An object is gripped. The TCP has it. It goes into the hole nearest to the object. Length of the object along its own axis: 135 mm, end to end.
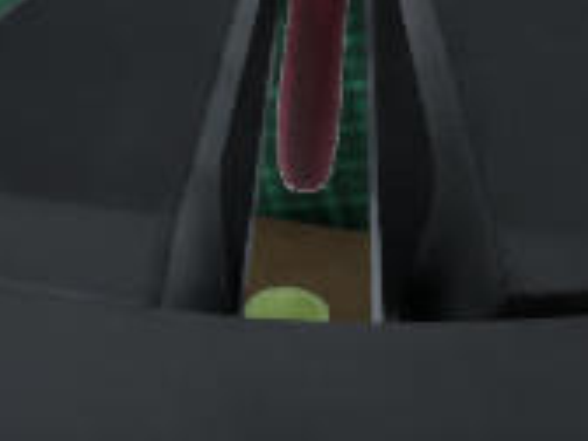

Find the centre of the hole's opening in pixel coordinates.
(286, 314)

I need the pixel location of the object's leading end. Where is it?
(304, 184)

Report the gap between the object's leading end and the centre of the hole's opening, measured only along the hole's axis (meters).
0.0293 m

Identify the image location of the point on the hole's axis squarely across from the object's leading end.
(290, 216)

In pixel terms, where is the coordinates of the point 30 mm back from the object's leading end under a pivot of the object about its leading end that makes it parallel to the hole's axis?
(311, 49)

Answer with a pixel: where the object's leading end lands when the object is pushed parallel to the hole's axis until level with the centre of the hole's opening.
(299, 284)

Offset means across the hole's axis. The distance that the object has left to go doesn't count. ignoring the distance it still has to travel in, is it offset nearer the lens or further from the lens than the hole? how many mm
further from the lens, 6.8 mm

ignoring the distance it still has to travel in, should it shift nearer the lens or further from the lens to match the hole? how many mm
nearer the lens, 6.8 mm

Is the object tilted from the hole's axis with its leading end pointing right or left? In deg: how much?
left, 1.0 degrees
